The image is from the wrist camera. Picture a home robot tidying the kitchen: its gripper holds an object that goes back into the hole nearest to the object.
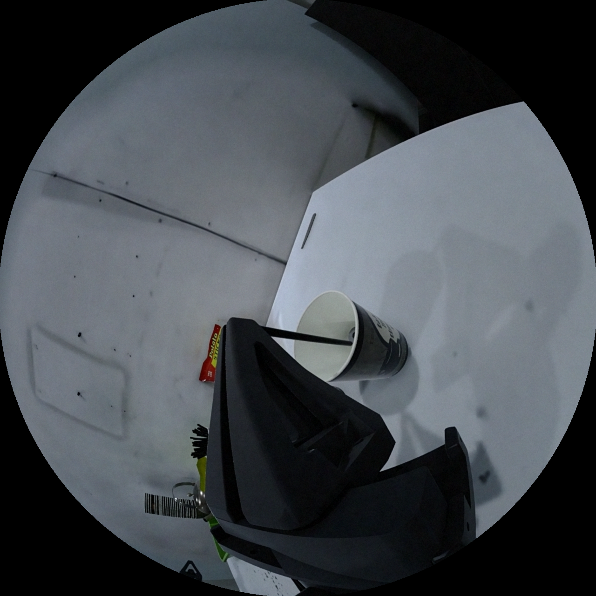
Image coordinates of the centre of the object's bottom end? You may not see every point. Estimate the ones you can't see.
(350, 343)
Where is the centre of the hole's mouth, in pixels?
(354, 335)
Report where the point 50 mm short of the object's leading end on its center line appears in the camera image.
(319, 339)
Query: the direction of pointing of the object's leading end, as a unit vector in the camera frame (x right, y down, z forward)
[0.63, 0.24, 0.74]
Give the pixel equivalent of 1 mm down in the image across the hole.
1.1
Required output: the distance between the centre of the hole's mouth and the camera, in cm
19.2 cm
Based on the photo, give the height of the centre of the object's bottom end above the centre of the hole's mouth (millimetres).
3.9 mm
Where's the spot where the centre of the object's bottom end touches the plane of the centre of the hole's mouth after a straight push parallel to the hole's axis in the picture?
(352, 344)
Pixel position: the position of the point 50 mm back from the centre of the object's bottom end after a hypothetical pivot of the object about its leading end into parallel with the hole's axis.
(304, 331)
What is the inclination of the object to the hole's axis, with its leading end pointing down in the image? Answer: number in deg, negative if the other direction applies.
-2
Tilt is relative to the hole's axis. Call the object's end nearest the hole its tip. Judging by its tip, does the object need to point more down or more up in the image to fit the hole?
down
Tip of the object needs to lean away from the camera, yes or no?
No
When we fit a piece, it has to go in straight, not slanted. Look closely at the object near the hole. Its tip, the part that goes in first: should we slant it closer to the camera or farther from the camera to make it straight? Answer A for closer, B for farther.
A
